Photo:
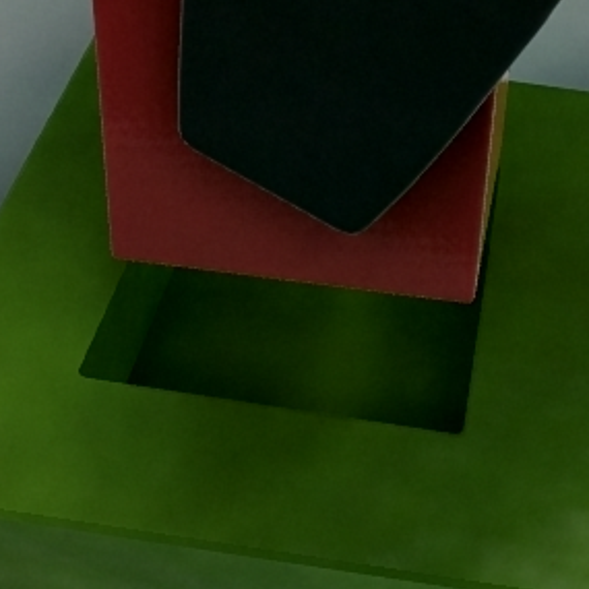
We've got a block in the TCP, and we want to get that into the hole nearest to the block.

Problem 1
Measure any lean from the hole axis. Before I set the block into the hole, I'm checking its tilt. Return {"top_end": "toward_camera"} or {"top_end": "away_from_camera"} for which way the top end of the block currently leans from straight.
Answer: {"top_end": "away_from_camera"}
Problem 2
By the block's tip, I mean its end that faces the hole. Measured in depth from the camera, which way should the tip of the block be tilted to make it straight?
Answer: Away from the camera
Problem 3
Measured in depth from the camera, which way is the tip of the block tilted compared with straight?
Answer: Toward the camera
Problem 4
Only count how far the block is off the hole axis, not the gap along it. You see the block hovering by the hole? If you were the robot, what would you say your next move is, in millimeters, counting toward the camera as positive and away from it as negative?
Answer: +2.3 mm
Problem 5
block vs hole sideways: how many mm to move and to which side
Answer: 2.6 mm, left
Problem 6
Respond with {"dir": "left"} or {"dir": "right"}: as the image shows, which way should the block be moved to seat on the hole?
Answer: {"dir": "left"}
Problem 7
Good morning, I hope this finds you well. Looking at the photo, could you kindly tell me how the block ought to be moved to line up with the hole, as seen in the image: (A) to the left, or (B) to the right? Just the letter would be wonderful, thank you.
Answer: A
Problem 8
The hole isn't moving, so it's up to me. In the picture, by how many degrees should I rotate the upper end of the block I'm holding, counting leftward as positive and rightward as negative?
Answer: 1.8°
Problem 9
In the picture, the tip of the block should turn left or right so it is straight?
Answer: right
